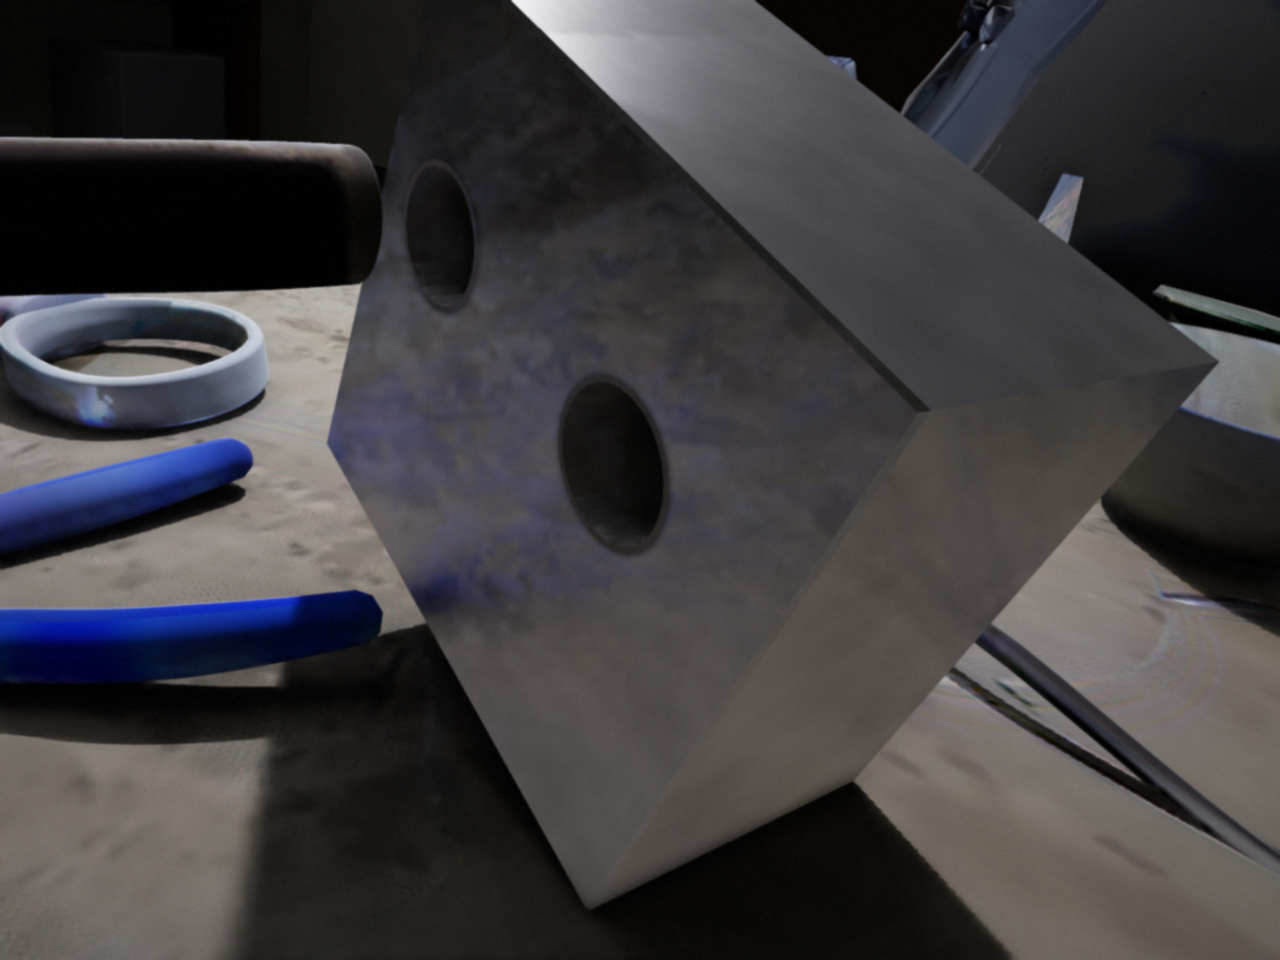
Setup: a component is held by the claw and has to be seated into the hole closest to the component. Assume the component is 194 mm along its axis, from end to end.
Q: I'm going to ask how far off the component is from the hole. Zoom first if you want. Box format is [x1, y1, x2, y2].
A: [0, 20, 770, 790]
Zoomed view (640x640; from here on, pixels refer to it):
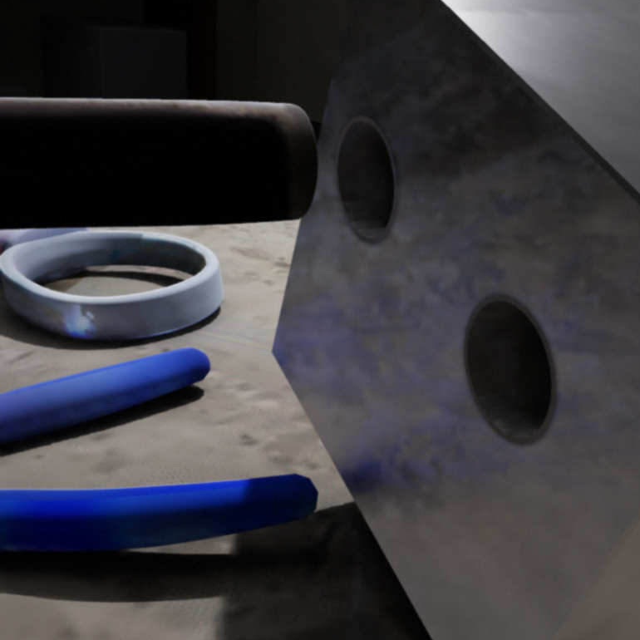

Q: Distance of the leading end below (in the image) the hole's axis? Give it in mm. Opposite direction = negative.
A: -2.8

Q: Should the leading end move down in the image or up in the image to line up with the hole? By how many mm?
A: down, 2.8 mm

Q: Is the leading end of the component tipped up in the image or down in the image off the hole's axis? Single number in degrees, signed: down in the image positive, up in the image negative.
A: -0.7

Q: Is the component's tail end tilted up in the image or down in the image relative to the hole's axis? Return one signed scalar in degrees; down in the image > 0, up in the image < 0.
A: +0.7

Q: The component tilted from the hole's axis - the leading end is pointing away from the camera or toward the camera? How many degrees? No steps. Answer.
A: toward, 1.0°

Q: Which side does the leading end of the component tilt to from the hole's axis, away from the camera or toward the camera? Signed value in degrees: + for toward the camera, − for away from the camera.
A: +1.0

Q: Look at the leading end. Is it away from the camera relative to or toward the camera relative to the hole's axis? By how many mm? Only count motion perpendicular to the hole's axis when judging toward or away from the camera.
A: away, 3.2 mm

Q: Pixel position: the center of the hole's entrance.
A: (364, 181)

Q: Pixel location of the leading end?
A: (297, 162)

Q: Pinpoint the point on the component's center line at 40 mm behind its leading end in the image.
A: (9, 163)

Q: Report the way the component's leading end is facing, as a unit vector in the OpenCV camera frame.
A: [0.79, -0.15, 0.60]

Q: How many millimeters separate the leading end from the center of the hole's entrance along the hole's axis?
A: 10.0 mm

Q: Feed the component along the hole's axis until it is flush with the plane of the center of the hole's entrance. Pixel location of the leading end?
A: (354, 163)

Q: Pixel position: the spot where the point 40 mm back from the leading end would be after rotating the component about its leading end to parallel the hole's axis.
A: (9, 159)
